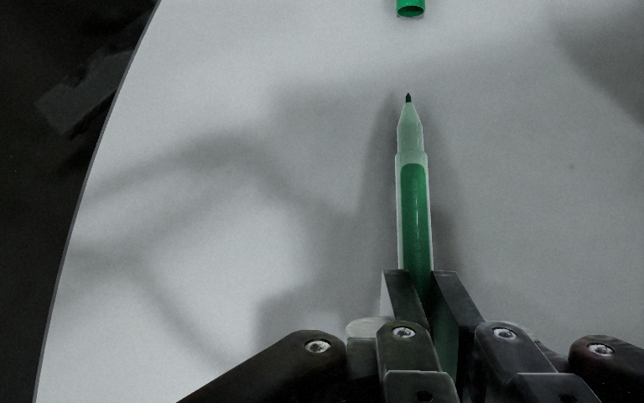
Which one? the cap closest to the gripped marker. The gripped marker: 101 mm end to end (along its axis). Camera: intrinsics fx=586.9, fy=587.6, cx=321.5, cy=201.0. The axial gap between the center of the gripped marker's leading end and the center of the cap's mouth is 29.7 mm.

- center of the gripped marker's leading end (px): [408, 92]
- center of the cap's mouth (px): [410, 11]
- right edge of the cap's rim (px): [423, 10]
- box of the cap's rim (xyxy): [397, 5, 423, 16]
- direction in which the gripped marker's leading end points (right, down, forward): [0.02, -0.91, 0.41]
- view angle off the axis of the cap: 66°
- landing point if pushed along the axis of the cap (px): [407, 8]
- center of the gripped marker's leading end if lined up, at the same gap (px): [410, 94]

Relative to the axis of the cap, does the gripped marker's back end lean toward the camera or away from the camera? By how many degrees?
toward, 18°

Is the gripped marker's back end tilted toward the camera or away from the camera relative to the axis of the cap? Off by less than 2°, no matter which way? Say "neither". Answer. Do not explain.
toward
